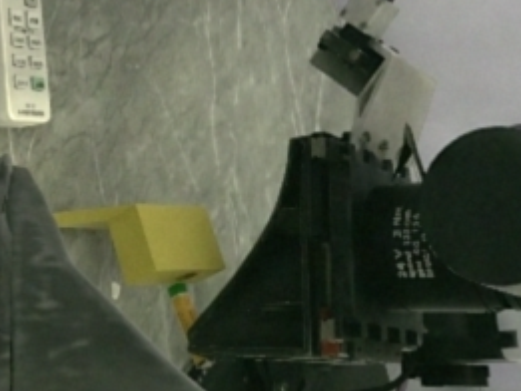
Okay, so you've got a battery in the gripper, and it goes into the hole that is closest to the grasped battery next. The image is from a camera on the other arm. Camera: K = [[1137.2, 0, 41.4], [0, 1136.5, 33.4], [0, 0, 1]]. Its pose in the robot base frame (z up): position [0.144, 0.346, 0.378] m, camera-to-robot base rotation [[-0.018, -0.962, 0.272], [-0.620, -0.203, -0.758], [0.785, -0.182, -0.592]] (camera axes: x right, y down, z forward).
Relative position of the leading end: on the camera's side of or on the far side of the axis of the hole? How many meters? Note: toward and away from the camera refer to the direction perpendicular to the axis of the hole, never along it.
Can't tell exactly from this view: probably between 0.0060 m to the camera's side and 0.0140 m to the far side. A closer look or another angle would help.
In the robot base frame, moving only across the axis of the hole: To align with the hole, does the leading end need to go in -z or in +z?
+z
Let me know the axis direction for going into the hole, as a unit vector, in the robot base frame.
[0.96, 0.00, -0.30]
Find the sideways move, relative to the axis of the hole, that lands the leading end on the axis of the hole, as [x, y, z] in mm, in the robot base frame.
[1.6, -3.0, 5.2]
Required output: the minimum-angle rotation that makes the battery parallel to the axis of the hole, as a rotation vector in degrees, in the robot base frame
[2, -7, 5]
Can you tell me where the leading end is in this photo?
[175, 284]
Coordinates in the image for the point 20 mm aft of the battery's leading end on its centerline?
[189, 320]
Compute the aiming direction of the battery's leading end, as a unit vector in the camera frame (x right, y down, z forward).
[-0.28, -0.77, 0.57]
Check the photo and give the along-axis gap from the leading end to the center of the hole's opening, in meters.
0.0024
